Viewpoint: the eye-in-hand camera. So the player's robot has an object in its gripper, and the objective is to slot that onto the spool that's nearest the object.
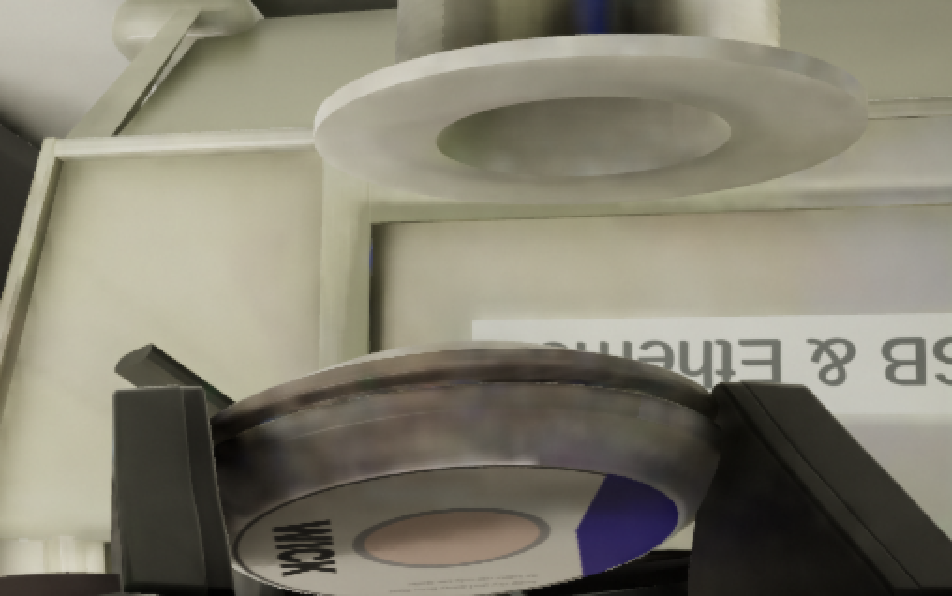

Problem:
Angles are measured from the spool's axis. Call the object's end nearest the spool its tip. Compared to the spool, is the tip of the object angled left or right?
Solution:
Left.
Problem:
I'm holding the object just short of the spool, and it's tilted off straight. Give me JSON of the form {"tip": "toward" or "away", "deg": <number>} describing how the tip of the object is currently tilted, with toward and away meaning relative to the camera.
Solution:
{"tip": "away", "deg": 12}
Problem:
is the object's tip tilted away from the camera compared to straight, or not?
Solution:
yes
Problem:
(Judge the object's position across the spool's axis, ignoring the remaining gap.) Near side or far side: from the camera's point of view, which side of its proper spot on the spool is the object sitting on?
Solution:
Far side
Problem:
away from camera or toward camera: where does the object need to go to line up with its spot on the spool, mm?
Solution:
toward camera, 2.3 mm
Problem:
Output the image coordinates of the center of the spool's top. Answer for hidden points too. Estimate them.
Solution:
(579, 140)
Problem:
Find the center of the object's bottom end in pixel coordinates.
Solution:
(442, 404)
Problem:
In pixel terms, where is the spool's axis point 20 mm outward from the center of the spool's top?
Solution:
(575, 385)
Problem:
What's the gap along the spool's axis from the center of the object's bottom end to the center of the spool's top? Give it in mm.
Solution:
21.5 mm
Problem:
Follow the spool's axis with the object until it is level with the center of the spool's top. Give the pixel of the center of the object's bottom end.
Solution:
(449, 148)
